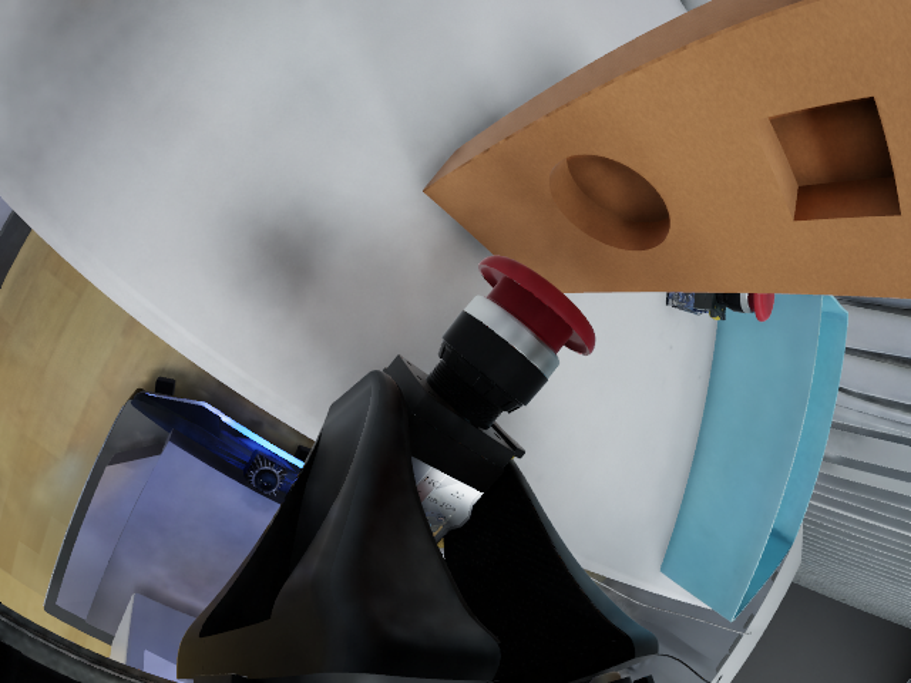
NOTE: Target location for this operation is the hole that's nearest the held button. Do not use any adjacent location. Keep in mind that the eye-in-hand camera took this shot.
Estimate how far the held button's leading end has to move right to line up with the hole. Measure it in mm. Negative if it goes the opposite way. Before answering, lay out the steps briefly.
Leading end at [546, 294], hole at [607, 206]
Gap along the axis ≈ 34.2 mm
Pushed straight in, it lands at [597, 206]
Its miss has a component of 8.9 px left
Scale that way ≈ 3.34 px/mm
Offset = 8.9 / 3.34 = 2.7 mm
=> 2.7
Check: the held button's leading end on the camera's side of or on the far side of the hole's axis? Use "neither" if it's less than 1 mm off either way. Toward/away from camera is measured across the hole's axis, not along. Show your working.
Leading end at [546, 294], hole at [607, 206]
Gap along the axis ≈ 34.2 mm
Pushed straight in, it lands at [597, 206]
Its miss has a component of 4.9 px away from the camera
Scale that way ≈ 1.96 px/mm
Offset = 4.9 / 1.96 = 2.5 mm
=> far side
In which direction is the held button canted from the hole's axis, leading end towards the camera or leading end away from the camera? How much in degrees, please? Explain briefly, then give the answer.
If it were straight, the held button would be seen about 67° from end-on
It's seen about 78° from end-on
Its rear end leans 78 - 67 = 11° away from the camera, so its leading end points towards the camera
=> towards, 11 degrees
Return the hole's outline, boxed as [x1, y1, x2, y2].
[549, 154, 670, 250]
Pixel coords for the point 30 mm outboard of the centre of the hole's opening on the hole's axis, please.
[564, 284]
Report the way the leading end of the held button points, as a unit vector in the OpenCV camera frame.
[0.63, -0.77, -0.01]
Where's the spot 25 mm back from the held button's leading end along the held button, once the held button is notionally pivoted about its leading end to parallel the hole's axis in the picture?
[498, 373]
